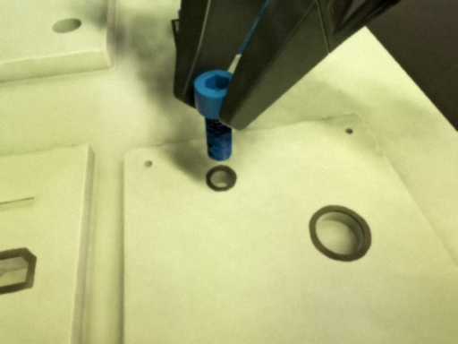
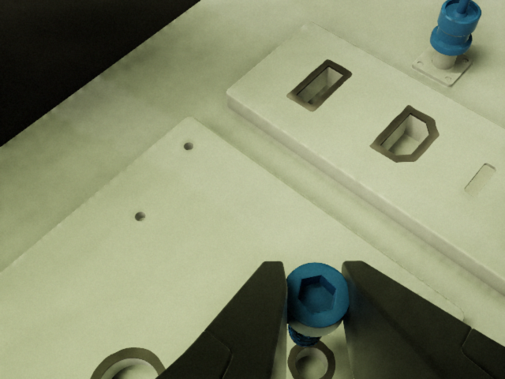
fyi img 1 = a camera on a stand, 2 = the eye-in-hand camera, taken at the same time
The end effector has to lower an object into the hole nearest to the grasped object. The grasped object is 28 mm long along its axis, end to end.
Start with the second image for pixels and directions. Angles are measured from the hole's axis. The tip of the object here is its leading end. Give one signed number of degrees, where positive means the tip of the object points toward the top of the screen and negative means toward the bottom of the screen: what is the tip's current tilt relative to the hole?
3.4
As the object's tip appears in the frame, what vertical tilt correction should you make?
Tip tilted down
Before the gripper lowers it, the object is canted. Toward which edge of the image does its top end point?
Right
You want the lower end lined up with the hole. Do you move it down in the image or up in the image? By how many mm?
down, 3.0 mm
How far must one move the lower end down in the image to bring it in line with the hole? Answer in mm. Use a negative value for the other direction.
+3.0
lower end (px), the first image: (219, 153)
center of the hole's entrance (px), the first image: (221, 178)
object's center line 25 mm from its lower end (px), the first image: (217, 92)
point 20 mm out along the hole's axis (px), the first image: (219, 145)
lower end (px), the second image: (305, 329)
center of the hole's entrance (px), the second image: (311, 363)
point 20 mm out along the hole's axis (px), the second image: (316, 342)
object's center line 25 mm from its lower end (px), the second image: (315, 298)
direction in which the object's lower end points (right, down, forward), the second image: [0.01, 0.47, 0.88]
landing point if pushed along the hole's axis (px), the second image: (301, 351)
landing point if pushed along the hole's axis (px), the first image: (221, 186)
